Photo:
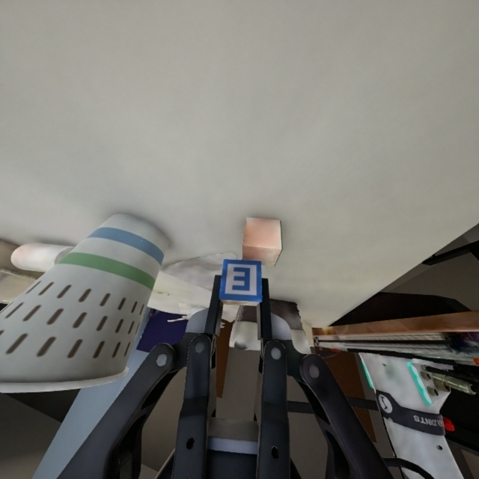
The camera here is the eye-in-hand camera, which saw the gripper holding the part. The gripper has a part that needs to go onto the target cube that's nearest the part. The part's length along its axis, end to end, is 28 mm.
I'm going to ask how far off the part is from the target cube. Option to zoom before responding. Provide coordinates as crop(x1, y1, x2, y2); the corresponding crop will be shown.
crop(190, 210, 320, 340)
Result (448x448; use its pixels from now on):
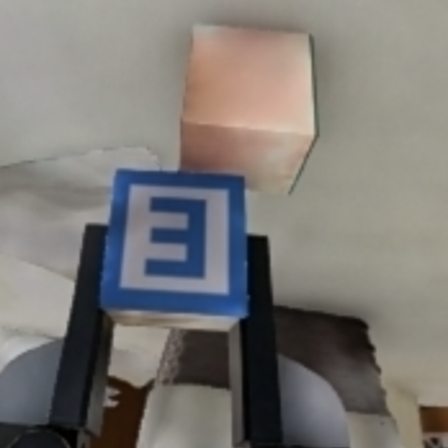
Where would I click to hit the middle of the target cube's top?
[241, 162]
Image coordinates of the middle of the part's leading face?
[179, 193]
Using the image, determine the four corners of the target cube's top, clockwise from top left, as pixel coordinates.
[179, 120], [320, 135], [291, 196], [177, 183]
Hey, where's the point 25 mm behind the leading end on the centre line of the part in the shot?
[173, 304]
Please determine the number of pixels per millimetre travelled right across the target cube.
4.4
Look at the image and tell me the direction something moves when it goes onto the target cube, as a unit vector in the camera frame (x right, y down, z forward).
[0.12, -0.81, 0.58]
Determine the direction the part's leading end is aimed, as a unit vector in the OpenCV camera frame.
[0.06, -0.86, 0.50]
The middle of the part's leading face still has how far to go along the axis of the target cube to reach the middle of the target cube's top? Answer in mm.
4.3 mm
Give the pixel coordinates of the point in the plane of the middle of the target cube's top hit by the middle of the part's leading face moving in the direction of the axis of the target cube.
[181, 177]
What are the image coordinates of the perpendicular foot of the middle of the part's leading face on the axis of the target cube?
[240, 179]
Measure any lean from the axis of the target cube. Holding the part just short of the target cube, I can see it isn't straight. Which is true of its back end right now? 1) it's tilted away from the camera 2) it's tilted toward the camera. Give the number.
1
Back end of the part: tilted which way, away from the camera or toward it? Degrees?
Away from the camera, 5.6°
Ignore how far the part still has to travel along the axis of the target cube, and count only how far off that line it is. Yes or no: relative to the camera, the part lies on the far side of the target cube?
Yes
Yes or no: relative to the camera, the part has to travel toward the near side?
Yes
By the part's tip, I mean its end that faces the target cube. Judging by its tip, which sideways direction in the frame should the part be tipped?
Right
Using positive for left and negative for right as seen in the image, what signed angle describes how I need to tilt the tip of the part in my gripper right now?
-3.5°
